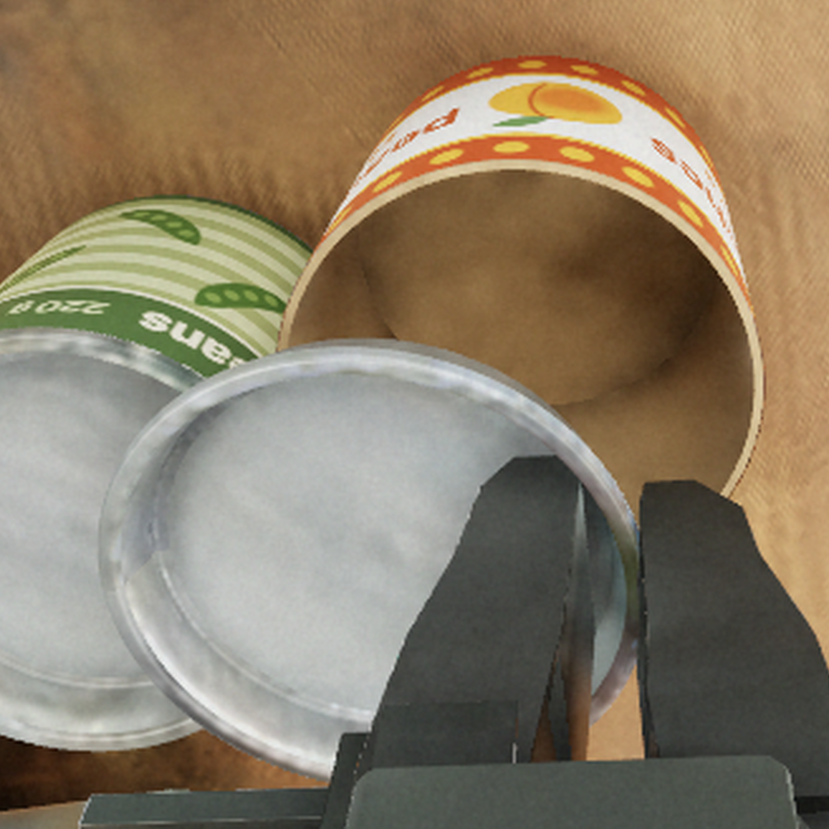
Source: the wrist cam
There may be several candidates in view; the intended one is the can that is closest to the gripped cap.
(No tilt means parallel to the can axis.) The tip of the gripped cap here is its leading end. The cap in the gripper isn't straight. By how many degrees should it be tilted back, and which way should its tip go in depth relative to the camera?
4.6°, tip away from the camera
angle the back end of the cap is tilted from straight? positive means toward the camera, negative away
-4.6°
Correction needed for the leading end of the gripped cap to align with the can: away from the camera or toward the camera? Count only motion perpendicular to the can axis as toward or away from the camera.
toward
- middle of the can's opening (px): (518,390)
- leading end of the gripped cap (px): (385,541)
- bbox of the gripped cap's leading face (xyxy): [150, 336, 623, 717]
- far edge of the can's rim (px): (474,581)
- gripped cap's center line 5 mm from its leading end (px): (377,569)
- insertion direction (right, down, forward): [0.04, -0.32, 0.95]
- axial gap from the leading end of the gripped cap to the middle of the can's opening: 14.9 mm
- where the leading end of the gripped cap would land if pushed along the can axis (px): (404,475)
